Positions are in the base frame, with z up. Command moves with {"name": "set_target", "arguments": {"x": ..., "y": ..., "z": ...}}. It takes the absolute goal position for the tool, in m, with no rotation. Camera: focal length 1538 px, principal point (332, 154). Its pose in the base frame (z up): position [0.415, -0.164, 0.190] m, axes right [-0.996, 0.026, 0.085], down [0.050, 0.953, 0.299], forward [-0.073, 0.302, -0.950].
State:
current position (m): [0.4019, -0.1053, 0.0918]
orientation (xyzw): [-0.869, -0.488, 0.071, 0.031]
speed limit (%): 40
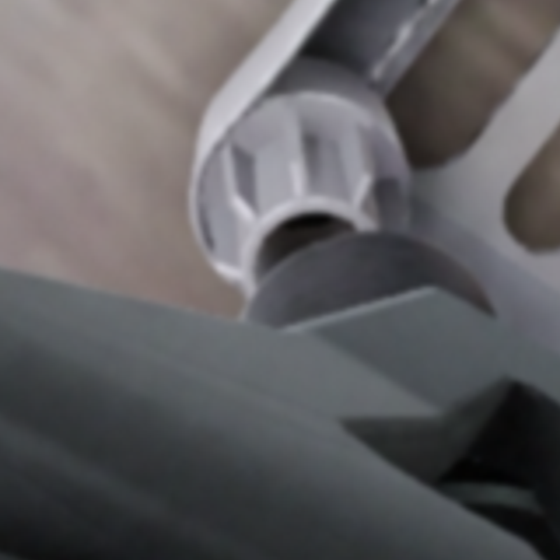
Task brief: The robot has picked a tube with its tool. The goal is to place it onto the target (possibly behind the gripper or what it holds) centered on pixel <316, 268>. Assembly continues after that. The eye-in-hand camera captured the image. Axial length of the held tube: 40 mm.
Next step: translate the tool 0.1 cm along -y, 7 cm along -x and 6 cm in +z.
{"name": "set_target", "arguments": {"x": 0.3319, "y": -0.1063, "z": 0.1518}}
